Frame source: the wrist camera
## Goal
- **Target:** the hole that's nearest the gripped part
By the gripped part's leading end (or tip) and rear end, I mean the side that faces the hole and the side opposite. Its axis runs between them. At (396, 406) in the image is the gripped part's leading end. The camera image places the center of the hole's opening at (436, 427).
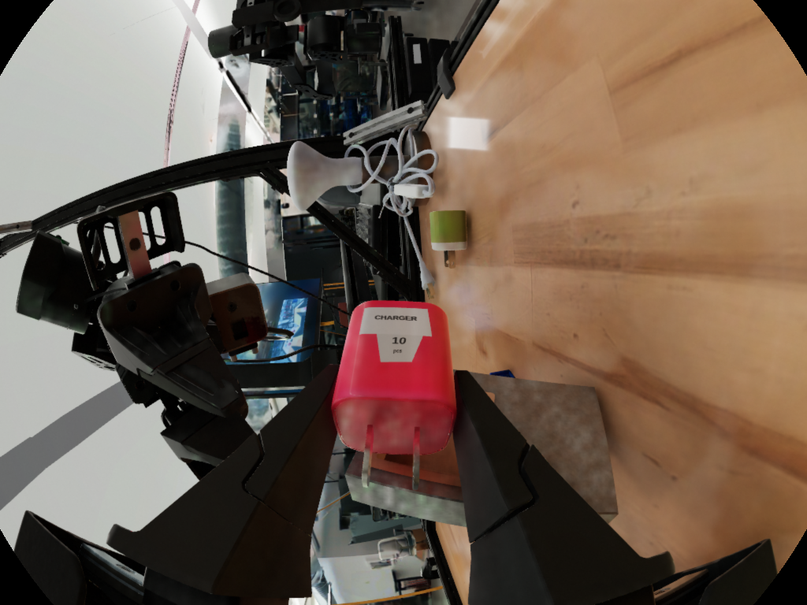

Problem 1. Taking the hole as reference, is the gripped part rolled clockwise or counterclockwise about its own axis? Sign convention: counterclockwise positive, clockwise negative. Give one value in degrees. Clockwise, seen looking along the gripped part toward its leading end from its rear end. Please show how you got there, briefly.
Across its leading end, its midline runs from (362, 405) to (431, 407)
Matched to the hole, that would run from (364, 398) to (430, 415)
So it's rolled about 15° counterclockwise
Final answer: +15
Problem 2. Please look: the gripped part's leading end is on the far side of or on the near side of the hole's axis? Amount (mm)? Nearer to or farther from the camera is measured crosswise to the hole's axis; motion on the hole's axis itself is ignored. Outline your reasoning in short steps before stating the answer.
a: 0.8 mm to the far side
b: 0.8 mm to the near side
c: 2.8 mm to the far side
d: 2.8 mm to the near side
Leading end at (396, 406), hole at (436, 427)
Gap along the axis ≈ 10.0 mm
Pushed straight in, it lands at (397, 424)
Its miss has a component of 1.6 px to the far side
Scale that way ≈ 2.02 px/mm
Offset = 1.6 / 2.02 = 0.8 mm
Final answer: a
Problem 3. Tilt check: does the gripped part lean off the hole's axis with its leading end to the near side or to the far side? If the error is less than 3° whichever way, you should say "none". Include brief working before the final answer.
Leading end at (396, 406)
30 mm back along its center line: (396, 350)
If it were straight, that would be at (394, 337)
The difference has a component of 10.9 px to the near side
At about 2.01 px/mm, that's 10.9 / 2.01 = 5.4 mm
Its rear end leans asin(5.4 / 30) = 10° that way, so its leading end points to the far side
Final answer: far side
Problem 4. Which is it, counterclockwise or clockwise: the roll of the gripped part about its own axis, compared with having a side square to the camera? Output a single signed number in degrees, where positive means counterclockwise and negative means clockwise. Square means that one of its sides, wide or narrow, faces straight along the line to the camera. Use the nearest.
-3
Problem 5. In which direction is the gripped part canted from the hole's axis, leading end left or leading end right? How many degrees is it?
left, 2°
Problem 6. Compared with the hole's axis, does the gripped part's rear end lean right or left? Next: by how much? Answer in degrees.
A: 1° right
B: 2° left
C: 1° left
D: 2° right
D
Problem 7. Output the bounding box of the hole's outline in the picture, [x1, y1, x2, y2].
[375, 385, 486, 478]
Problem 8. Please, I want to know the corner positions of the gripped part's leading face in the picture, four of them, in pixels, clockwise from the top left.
(367, 365), (430, 367), (433, 456), (355, 452)
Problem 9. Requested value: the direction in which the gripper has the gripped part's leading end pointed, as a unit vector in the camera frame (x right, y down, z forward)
[-0.01, 0.78, 0.62]
